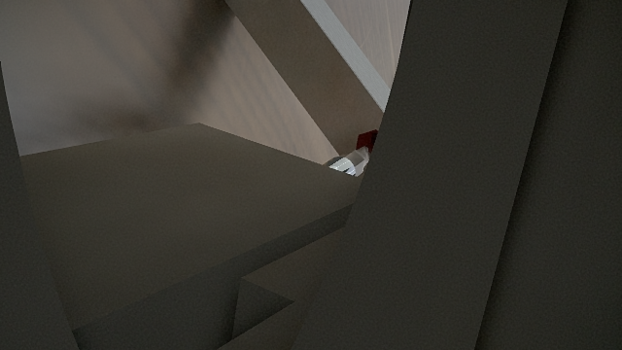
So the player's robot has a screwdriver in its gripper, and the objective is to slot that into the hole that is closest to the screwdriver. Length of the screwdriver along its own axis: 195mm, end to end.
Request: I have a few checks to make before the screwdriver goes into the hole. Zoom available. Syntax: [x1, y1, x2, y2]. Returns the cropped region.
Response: [320, 90, 420, 190]
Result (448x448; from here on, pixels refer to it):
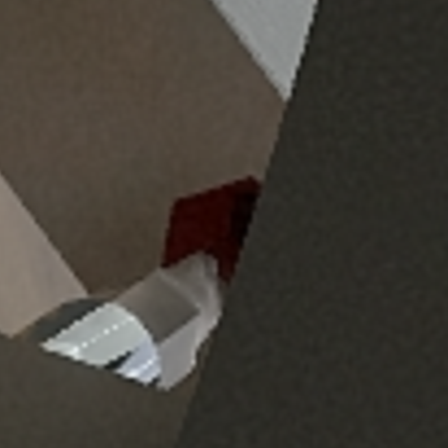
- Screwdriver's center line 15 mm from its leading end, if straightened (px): (144, 334)
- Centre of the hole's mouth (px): (236, 259)
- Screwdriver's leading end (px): (211, 281)
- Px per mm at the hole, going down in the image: 14.8
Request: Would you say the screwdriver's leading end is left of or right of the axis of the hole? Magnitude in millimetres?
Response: Left, 1.2 mm
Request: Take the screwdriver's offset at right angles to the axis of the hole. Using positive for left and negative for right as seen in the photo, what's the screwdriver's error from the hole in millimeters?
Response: +1.2 mm
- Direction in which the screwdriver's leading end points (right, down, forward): [0.36, -0.24, 0.90]
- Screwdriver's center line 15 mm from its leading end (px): (142, 332)
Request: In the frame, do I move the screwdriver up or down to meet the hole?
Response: up
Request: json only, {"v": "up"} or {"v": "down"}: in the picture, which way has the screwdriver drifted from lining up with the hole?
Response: {"v": "down"}
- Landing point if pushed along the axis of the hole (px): (218, 276)
